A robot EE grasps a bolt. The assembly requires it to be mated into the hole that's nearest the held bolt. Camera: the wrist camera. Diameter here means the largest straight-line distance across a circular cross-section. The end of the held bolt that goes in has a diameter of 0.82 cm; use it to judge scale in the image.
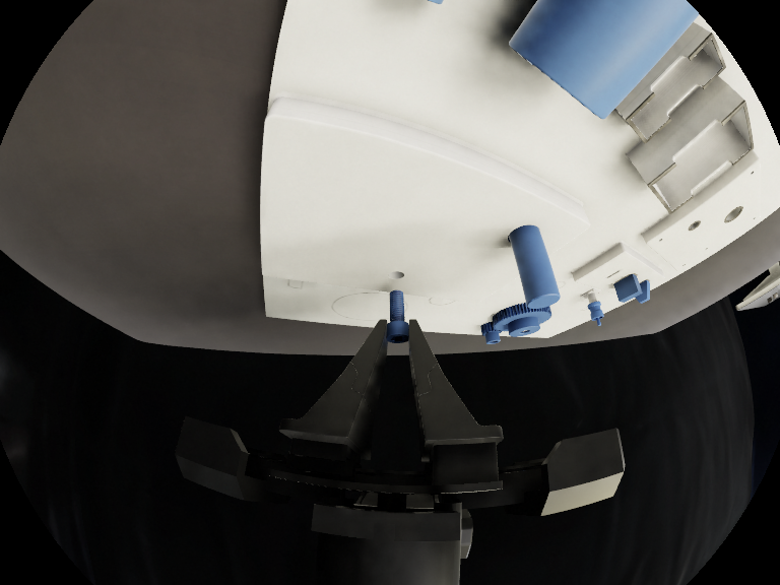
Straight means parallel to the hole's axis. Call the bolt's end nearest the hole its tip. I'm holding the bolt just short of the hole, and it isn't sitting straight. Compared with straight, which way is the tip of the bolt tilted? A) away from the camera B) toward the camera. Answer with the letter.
A
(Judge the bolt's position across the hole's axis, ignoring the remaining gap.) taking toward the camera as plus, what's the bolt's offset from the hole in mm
-8 mm
